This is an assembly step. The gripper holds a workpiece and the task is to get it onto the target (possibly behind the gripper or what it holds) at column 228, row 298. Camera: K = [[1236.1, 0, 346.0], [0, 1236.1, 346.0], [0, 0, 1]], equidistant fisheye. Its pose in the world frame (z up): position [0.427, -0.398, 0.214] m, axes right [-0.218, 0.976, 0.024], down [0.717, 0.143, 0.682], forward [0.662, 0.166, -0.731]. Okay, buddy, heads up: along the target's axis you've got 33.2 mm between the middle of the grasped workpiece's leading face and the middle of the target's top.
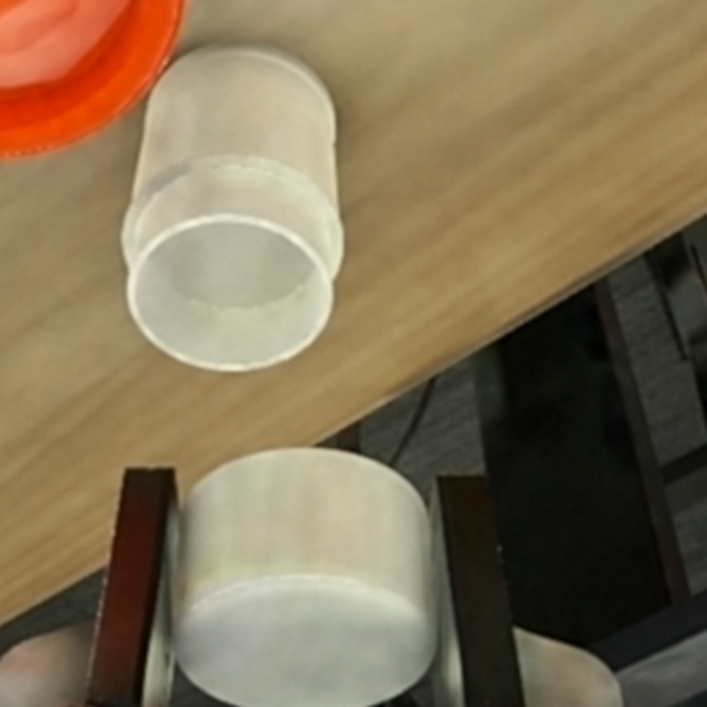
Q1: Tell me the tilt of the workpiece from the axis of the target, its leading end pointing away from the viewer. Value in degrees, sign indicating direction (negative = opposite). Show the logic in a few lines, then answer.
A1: If it were straight, the workpiece would be seen about 51° from end-on
It's seen about 53° from end-on
Its back end leans 53 - 51 = 2° away from the viewer, so its leading end points toward the viewer
=> -2
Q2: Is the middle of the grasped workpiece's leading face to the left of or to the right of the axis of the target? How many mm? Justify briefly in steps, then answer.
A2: Leading end at [303, 528], target at [228, 298]
Gap along the axis ≈ 33.2 mm
Pushed straight on, it lands at [303, 353]
Its miss has a component of 76.3 px to the right
Scale that way ≈ 6.83 px/mm
Offset = 76.3 / 6.83 = 11.2 mm
=> 11.2 mm right
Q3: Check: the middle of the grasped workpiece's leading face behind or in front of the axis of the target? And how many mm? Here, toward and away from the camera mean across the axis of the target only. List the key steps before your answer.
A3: Leading end at [303, 528], target at [228, 298]
Gap along the axis ≈ 33.2 mm
Pushed straight on, it lands at [303, 353]
Its miss has a component of 52.9 px away from the viewer
Scale that way ≈ 5.07 px/mm
Offset = 52.9 / 5.07 = 10.4 mm
=> 10.4 mm behind
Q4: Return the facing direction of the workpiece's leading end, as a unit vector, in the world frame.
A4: [-0.02, -0.01, -1.00]
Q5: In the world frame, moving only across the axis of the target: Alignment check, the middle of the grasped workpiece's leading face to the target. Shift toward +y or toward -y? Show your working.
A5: Move to the right ≈ -11.2 mm, along [-0.15, 0.99, 0.00]
Move away from the viewer ≈ -10.4 mm, along [0.99, 0.15, 0.00]
y: -11.2 × 0.99 + -10.4 × 0.15 = -12.6 mm
=> -y
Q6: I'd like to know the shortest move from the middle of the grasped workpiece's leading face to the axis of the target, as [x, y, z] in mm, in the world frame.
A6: [-8.7, -12.6, 0.0]
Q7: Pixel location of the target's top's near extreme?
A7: [229, 215]
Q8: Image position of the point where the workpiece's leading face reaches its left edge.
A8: [177, 524]
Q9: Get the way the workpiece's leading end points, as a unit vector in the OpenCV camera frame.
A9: [-0.03, -0.70, 0.71]
